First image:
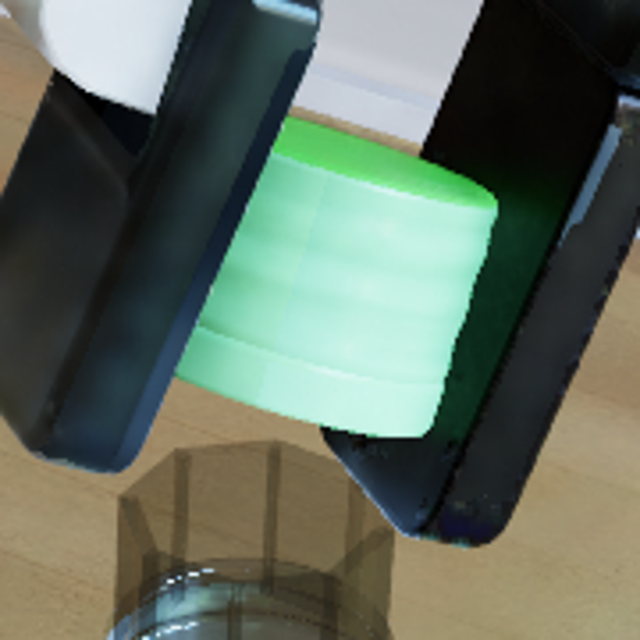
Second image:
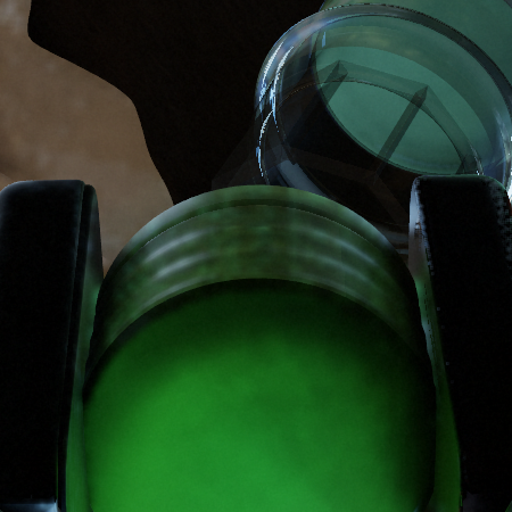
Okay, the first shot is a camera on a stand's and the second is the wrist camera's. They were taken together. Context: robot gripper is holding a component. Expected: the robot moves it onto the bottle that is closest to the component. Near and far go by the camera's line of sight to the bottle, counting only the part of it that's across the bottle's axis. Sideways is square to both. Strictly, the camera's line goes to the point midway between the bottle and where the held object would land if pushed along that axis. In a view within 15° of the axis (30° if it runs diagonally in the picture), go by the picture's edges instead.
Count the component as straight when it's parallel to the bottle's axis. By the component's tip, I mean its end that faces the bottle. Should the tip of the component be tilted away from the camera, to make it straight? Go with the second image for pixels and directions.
No
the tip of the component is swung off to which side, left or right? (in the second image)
left
